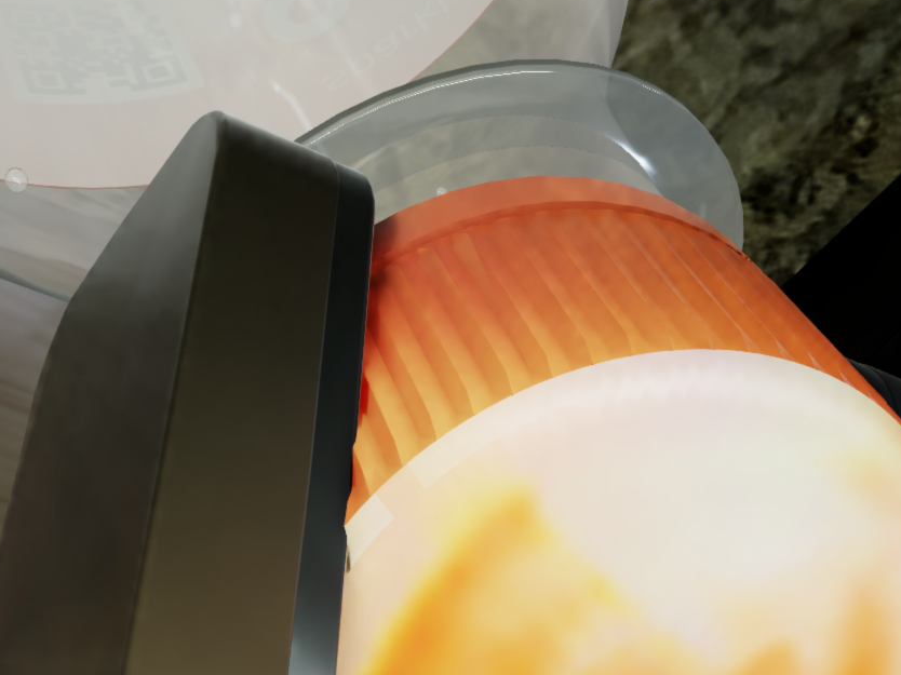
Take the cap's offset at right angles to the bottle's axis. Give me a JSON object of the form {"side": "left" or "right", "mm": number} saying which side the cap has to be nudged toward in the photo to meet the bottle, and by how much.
{"side": "right", "mm": 0.8}

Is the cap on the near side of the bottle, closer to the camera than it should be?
Yes

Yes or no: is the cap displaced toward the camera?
Yes

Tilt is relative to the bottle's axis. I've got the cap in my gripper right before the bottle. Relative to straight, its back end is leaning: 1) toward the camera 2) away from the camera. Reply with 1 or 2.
1

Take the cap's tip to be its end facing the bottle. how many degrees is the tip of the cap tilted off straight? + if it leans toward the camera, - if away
-19.1°
